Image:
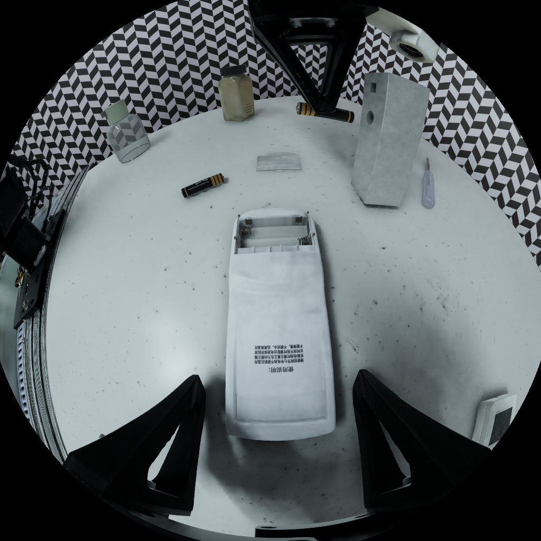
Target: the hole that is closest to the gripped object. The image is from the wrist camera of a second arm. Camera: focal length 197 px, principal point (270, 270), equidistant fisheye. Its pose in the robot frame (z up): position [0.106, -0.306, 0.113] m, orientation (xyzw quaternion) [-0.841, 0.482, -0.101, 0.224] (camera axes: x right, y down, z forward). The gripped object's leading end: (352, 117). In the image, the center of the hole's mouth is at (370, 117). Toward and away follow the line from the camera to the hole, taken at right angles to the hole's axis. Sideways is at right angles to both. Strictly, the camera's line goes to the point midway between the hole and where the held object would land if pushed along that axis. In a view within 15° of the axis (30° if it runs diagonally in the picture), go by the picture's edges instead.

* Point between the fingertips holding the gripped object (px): (322, 110)
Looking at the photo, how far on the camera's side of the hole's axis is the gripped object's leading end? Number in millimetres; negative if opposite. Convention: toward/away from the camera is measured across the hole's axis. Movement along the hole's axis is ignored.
-1.2
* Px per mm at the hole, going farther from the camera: 0.6
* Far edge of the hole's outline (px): (366, 117)
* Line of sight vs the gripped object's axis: 68°
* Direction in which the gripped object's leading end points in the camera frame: [1.00, 0.02, 0.03]
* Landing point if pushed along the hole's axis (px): (369, 120)
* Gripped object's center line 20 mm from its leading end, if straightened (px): (327, 114)
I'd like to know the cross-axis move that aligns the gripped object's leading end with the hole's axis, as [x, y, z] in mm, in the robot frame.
[-0.4, -0.2, 2.8]
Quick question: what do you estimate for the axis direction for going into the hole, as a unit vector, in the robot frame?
[0.54, -0.84, 0.00]
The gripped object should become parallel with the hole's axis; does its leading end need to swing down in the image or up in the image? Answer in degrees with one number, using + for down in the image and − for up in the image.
-5
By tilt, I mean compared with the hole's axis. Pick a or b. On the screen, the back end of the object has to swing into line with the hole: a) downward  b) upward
a
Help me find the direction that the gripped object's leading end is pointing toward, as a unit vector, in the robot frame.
[0.52, -0.85, -0.08]
